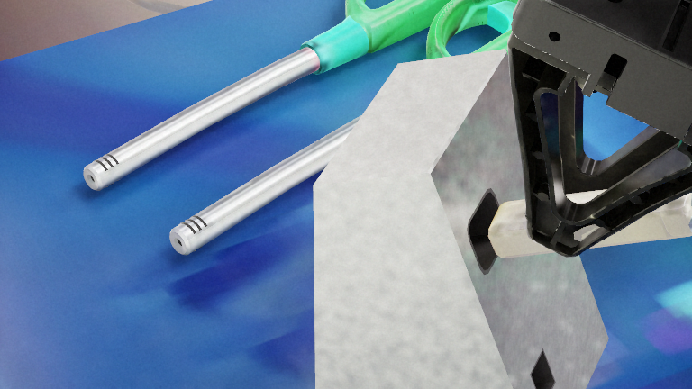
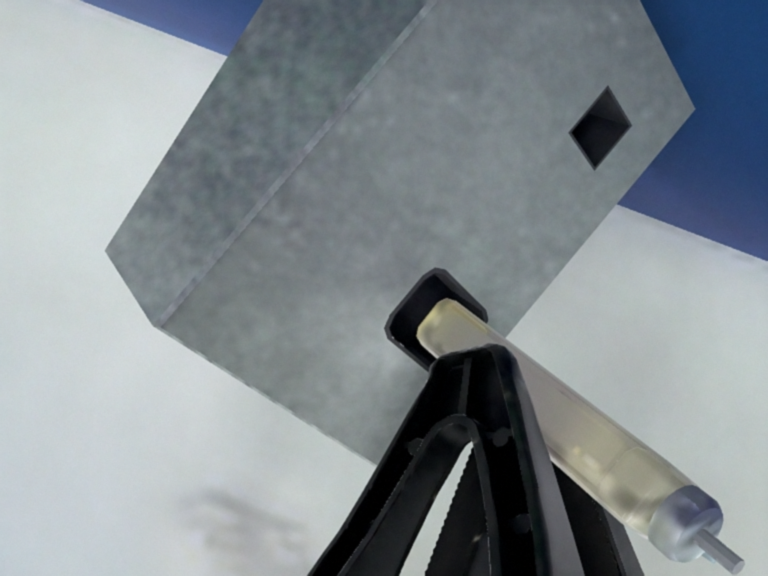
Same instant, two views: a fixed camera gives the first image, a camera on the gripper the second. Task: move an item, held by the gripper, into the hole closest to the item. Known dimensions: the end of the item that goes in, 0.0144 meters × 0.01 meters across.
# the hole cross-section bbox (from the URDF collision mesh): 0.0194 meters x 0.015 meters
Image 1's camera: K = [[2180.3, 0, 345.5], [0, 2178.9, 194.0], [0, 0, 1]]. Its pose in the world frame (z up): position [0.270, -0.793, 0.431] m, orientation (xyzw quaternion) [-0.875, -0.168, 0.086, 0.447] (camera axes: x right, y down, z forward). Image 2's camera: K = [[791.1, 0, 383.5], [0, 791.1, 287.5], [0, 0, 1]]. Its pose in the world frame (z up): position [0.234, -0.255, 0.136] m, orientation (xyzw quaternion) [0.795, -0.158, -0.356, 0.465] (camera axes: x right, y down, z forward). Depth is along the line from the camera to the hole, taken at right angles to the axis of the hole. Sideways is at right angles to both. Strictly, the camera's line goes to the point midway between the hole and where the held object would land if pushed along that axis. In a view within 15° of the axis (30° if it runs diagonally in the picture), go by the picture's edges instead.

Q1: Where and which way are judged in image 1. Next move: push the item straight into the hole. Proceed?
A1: Not yet. Turn the item 3.5 degrees clockwise, as seen from its tail end. Then slide it straight in.

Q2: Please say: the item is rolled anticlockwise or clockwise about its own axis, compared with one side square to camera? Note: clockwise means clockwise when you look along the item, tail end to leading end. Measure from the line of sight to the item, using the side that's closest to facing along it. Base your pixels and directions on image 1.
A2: anticlockwise
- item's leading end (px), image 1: [497, 230]
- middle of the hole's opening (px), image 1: [487, 231]
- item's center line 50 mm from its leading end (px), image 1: [677, 208]
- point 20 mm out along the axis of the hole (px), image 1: [557, 224]
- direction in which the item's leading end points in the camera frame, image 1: [-0.86, 0.12, 0.49]
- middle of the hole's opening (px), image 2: [438, 323]
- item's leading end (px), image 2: [447, 328]
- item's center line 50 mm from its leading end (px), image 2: [644, 490]
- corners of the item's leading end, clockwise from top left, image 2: [440, 291], [483, 325], [453, 364], [408, 332]
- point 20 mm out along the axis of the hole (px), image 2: [503, 373]
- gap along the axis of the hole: 2.8 mm
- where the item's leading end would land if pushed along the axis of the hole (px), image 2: [438, 322]
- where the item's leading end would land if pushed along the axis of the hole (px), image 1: [488, 231]

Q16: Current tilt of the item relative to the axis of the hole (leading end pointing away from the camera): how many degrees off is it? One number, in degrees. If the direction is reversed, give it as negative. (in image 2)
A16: 0.8

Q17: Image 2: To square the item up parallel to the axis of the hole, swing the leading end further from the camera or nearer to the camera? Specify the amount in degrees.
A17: nearer, 0.8 degrees
